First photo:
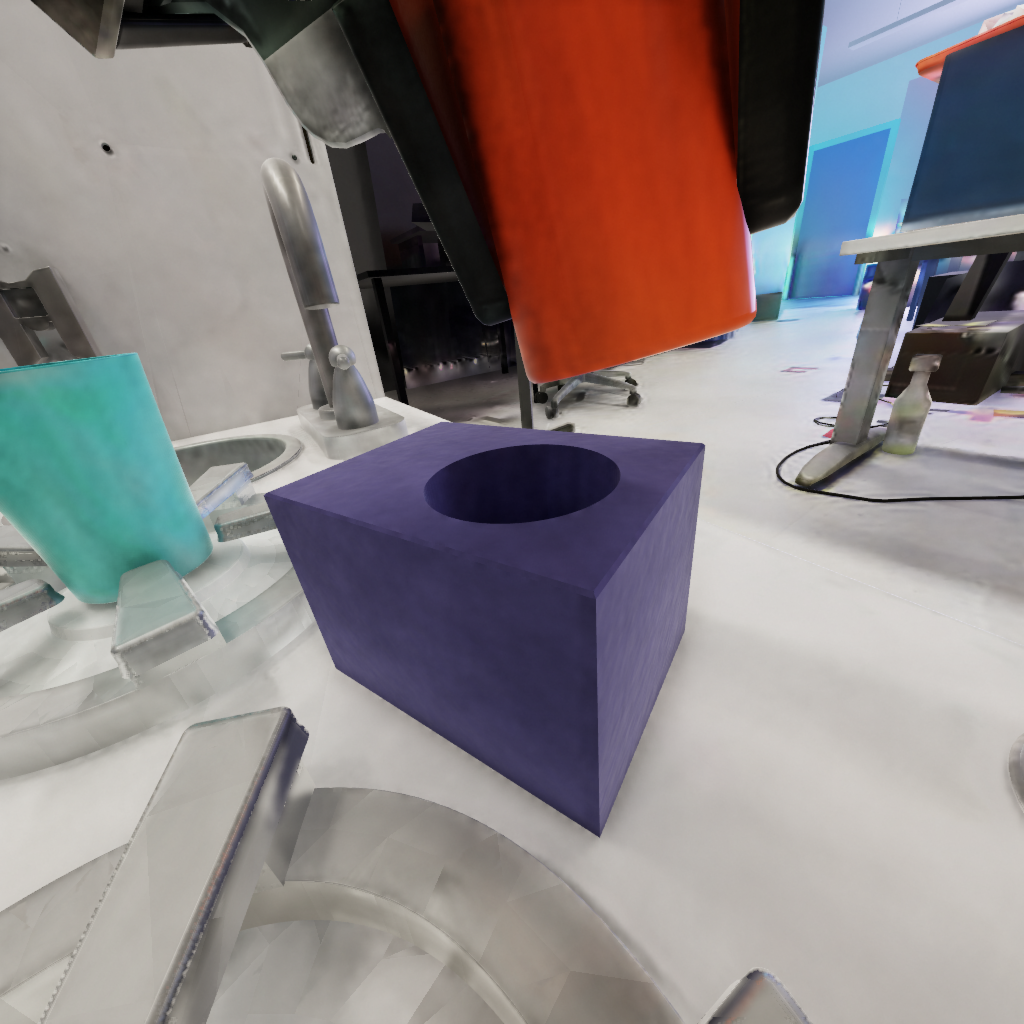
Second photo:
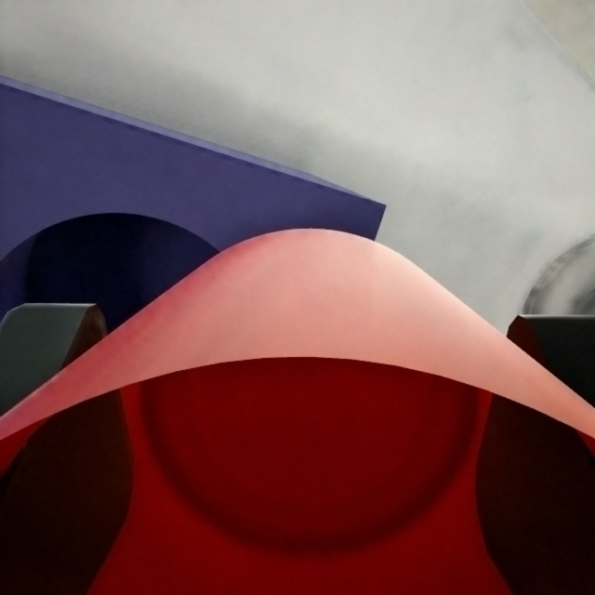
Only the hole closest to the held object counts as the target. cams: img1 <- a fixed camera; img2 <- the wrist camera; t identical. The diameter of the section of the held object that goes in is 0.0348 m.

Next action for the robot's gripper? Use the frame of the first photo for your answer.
Tilt the held object's rear end 10.5° right and 7.3° towards the camera, pivoting on its leading end. Move the held object 20.5 mm left and 1.3 mm away from the camera. Then push it straight in.
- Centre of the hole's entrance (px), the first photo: (520, 476)
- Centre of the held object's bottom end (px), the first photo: (633, 356)
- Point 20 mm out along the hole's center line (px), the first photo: (509, 368)
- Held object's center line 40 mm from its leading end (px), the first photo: (579, 44)
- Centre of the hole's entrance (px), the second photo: (121, 359)
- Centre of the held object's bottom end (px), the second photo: (308, 394)
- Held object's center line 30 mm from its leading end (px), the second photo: (306, 543)
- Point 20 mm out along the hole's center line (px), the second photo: (108, 427)
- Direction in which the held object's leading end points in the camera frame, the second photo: [0.02, -0.17, 0.99]
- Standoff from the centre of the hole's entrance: 20.3 mm
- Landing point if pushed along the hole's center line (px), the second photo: (278, 335)
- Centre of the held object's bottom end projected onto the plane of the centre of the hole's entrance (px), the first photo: (630, 472)
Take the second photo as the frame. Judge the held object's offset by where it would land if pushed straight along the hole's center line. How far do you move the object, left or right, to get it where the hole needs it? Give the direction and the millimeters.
20.5 mm left
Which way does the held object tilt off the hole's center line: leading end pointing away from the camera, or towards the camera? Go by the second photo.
Away
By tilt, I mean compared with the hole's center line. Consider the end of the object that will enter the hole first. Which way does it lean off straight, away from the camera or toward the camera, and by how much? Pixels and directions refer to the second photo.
Away from the camera, 6.6°
